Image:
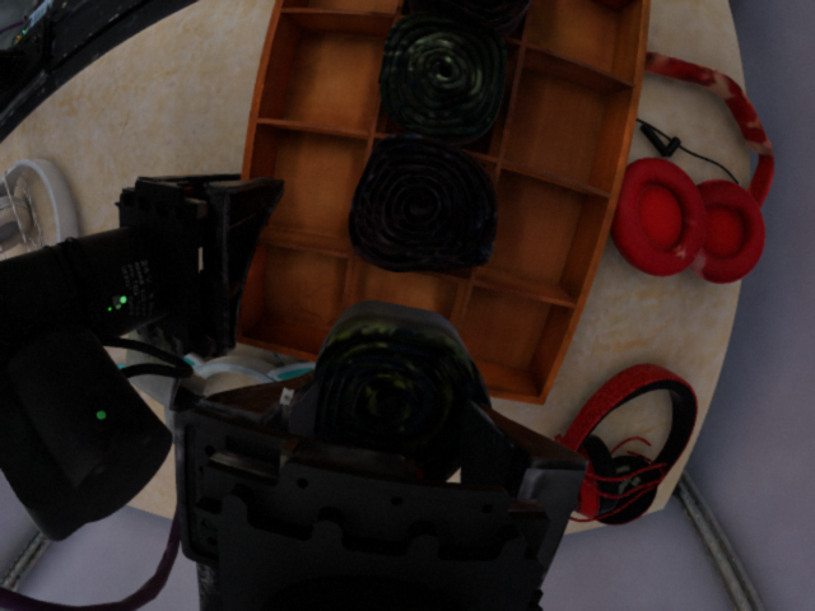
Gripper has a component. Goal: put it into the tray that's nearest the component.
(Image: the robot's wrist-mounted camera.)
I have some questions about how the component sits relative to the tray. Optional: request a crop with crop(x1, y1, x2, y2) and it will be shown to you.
crop(240, 240, 530, 530)
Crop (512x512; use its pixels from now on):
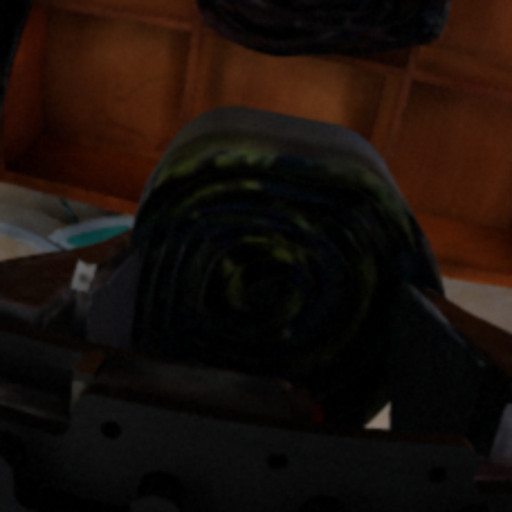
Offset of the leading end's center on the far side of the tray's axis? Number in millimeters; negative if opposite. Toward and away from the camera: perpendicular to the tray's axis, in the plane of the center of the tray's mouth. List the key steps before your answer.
Leading end at (271, 228), tray at (283, 149)
Gap along the axis ≈ 53.3 mm
Pushed straight in, it lands at (283, 160)
Its miss has a component of 10.6 px further from the camera
Scale that way ≈ 2.2 px/mm
Offset = 10.6 / 2.2 = 4.8 mm
Answer: 4.8
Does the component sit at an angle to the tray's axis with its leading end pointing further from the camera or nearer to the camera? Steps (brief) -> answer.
Leading end at (271, 228)
50 mm back along its center line: (270, 296)
If it were straight, that would be at (255, 323)
The difference has a component of 27.1 px nearer to the camera
At about 2.84 px/mm, that's 27.1 / 2.84 = 9.5 mm
Its rear end leans asin(9.5 / 50) = 11° that way, so its leading end points further from the camera
Answer: further
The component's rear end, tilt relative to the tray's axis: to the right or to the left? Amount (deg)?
right, 3°
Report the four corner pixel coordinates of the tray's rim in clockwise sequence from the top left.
(200, 34), (404, 76), (356, 249), (176, 213)
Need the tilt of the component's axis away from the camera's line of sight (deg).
21°
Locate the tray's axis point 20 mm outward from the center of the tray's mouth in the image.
(279, 171)
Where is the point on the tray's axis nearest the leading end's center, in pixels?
(271, 215)
